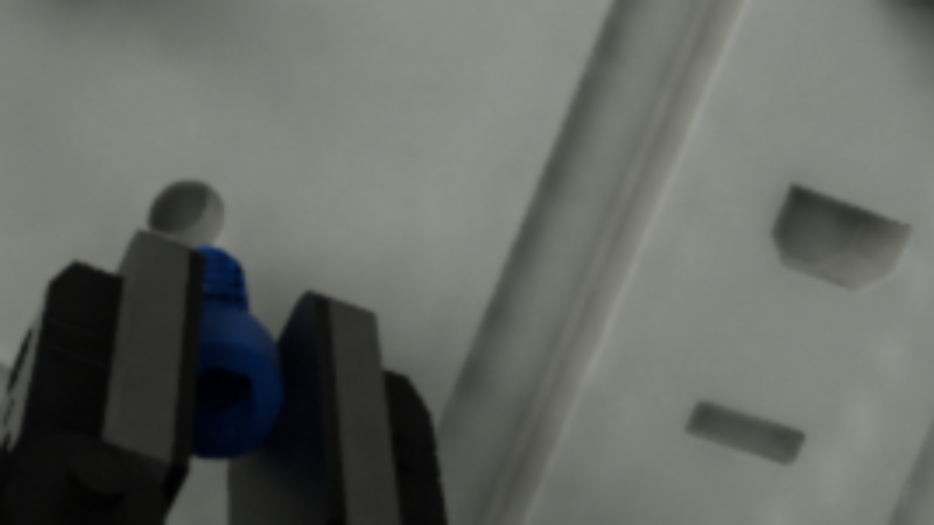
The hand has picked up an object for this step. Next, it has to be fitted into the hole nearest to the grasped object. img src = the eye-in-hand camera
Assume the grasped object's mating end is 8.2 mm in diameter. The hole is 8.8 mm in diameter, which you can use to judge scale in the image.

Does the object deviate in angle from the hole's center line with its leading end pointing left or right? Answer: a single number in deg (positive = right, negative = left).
10

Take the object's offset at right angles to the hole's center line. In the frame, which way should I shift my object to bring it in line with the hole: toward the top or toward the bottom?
top

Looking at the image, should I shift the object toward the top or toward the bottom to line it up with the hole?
Shift it toward the top of the image.

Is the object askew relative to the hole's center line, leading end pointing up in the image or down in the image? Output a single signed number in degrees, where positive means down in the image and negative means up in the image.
-5

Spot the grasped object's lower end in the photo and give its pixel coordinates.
[206, 279]

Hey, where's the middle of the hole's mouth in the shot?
[187, 218]

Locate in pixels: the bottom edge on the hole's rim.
[187, 255]

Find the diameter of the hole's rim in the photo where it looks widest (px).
77

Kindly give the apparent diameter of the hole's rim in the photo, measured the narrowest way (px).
71

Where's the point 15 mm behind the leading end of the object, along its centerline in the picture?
[212, 340]

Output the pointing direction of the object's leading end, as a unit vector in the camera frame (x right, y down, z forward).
[-0.05, -0.32, 0.95]

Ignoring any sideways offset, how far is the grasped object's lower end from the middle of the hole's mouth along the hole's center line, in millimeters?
16.7 mm

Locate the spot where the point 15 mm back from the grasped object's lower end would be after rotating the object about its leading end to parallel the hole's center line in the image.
[239, 326]
